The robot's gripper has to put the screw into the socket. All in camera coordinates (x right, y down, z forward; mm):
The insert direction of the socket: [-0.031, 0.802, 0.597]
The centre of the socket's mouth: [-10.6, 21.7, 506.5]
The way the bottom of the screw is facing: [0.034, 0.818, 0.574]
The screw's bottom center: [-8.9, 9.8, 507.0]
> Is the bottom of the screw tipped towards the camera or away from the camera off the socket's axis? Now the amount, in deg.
Towards, 2°
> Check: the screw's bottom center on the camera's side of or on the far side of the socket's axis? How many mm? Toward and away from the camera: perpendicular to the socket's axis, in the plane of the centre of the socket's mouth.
Far side, 7.5 mm
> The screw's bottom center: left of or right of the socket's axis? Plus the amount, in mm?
Right, 1.4 mm
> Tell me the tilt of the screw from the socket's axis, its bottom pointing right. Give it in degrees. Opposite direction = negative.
4
